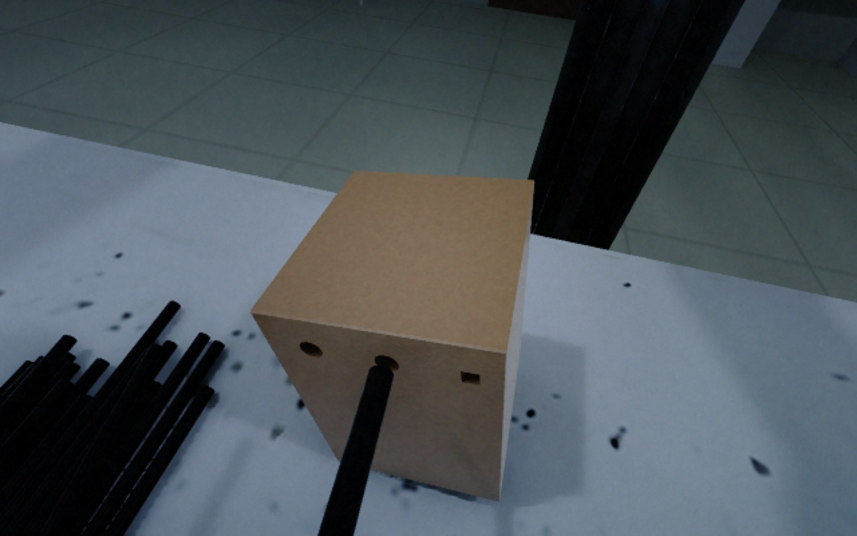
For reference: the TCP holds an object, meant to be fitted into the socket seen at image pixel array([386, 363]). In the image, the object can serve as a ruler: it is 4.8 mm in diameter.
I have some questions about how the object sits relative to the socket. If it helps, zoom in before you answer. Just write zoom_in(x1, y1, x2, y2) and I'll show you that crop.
zoom_in(250, 236, 550, 536)
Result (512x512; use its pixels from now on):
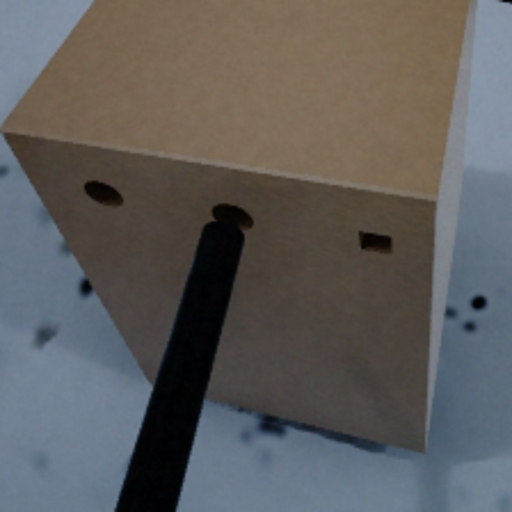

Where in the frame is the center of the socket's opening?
[232, 217]

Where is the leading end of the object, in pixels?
[223, 234]

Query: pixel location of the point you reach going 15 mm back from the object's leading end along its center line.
[186, 366]

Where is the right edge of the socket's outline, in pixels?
[253, 225]

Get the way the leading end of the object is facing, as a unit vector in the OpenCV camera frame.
[0.15, -0.63, 0.77]

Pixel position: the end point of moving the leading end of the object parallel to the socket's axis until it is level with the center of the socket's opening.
[242, 188]

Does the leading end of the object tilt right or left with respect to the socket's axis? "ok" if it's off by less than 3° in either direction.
Left

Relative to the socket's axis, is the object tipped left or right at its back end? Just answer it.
Right

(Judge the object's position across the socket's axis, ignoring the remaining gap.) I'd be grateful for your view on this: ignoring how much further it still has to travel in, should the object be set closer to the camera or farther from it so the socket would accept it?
farther

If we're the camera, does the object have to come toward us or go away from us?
away from us

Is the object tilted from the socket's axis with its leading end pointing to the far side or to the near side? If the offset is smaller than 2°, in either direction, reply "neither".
Far side

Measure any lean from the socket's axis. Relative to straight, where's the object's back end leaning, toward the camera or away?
It's leaning toward the camera.

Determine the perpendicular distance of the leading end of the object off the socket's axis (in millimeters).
7 mm
